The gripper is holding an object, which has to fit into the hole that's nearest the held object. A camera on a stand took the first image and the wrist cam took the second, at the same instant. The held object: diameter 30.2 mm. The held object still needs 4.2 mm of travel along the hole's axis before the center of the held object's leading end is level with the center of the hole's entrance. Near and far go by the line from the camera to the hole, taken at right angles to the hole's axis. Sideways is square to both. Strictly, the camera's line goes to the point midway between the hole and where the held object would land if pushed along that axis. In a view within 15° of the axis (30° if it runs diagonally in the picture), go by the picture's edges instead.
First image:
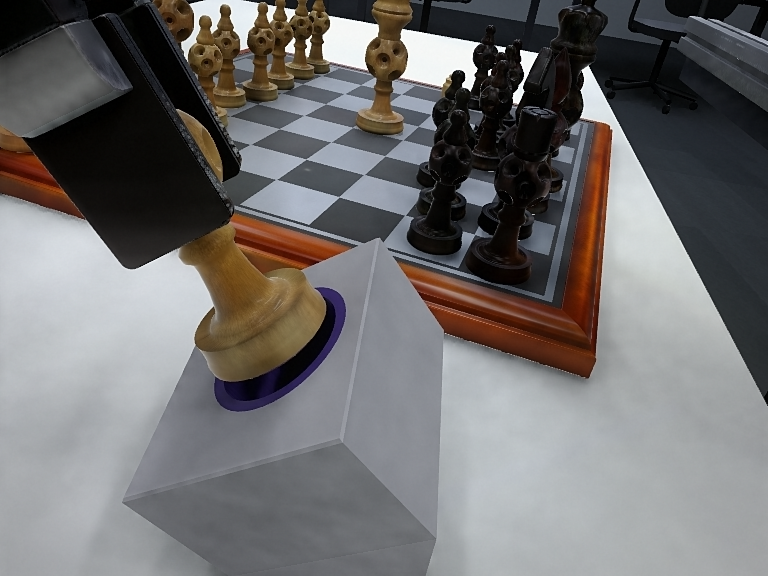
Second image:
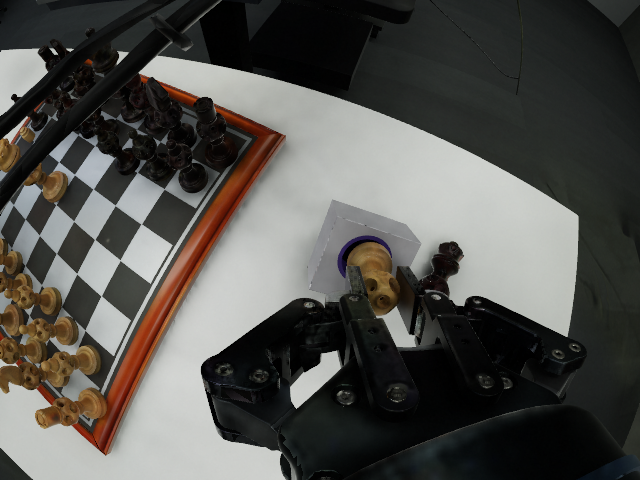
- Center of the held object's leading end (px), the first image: [270, 336]
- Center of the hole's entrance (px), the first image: [278, 344]
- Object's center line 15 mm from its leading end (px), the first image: [236, 287]
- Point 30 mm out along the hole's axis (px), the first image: [195, 255]
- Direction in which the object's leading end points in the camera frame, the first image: [0.42, 0.77, 0.48]
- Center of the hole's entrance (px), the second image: [365, 260]
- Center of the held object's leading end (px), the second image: [369, 262]
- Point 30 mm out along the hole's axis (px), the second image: [373, 284]
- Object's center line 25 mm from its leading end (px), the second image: [374, 278]
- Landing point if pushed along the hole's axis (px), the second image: [367, 259]
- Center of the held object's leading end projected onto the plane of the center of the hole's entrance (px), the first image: [281, 348]
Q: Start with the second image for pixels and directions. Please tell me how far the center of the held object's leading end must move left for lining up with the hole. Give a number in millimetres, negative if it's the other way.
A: 2.1
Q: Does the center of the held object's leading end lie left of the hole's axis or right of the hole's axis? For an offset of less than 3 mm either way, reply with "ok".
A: ok
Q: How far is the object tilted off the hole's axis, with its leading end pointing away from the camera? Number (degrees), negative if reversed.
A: 7.0
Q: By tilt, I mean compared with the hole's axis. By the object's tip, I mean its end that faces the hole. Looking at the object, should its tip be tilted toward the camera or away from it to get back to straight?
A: toward
